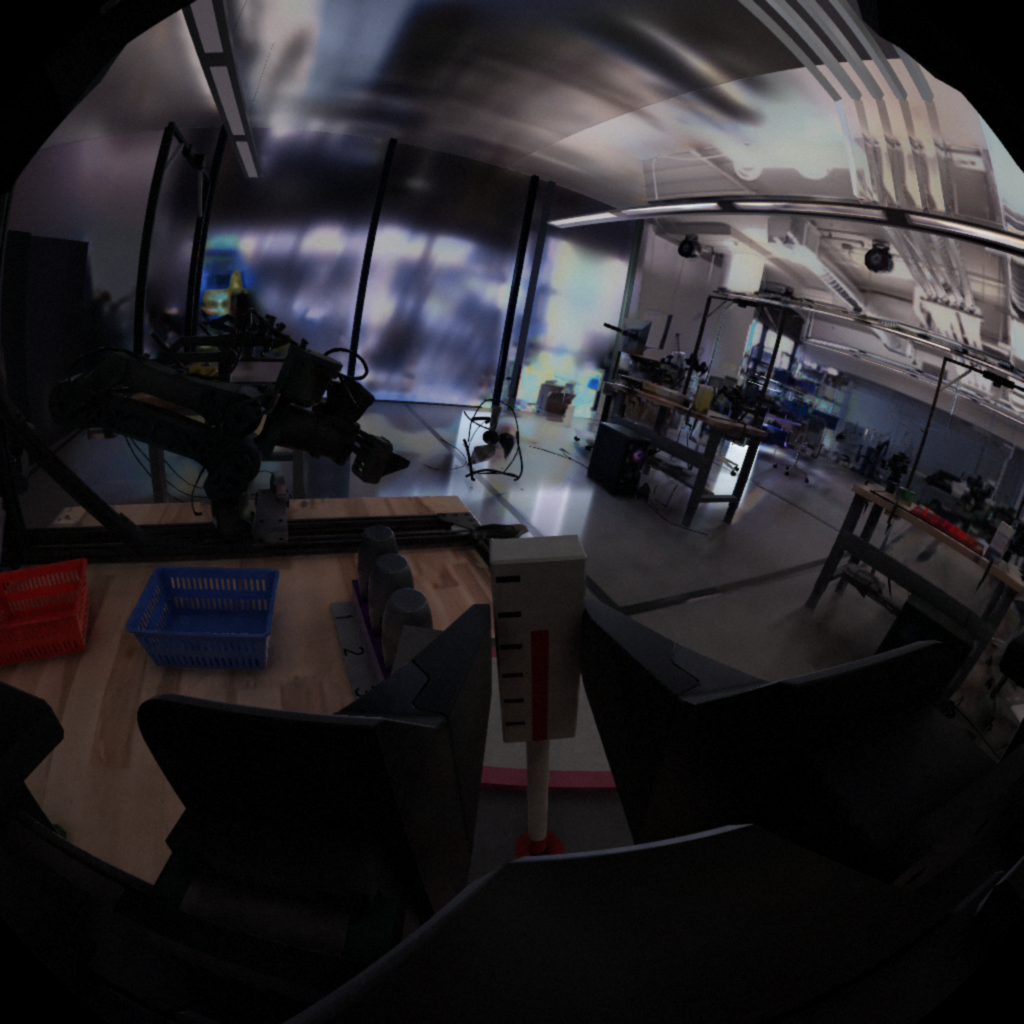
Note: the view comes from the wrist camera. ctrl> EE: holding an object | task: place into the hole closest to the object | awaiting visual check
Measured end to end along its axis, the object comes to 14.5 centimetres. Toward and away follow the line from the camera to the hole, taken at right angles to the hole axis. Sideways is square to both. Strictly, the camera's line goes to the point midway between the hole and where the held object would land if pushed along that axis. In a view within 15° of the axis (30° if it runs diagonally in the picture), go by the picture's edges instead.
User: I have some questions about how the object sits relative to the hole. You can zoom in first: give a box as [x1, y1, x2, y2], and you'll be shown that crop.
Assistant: [470, 800, 570, 900]
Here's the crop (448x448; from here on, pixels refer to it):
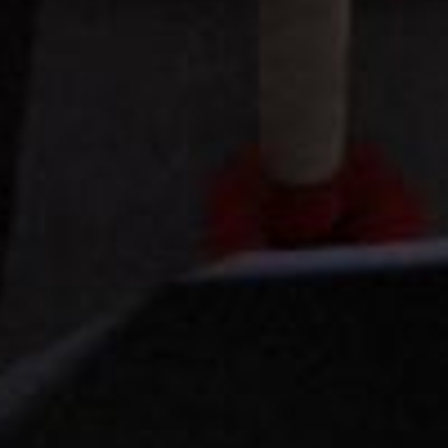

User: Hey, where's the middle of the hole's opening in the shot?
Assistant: [312, 222]

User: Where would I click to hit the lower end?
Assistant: [301, 225]

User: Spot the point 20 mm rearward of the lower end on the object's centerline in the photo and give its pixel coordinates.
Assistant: [302, 137]

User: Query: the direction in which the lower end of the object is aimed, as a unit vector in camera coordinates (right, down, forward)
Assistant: [0.04, 0.92, 0.38]

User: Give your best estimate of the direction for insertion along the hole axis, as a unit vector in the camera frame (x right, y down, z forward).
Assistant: [-0.18, 0.90, 0.40]

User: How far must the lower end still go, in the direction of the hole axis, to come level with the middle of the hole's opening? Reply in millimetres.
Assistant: 7 mm

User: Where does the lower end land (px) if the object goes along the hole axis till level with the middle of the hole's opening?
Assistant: [285, 250]

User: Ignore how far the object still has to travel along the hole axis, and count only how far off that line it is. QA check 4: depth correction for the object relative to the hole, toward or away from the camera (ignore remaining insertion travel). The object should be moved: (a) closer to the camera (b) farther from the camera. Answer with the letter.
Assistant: b

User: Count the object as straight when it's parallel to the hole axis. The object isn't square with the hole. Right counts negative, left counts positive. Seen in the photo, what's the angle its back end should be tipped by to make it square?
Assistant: -12°

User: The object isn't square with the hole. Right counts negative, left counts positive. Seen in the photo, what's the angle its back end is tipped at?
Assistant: 12°
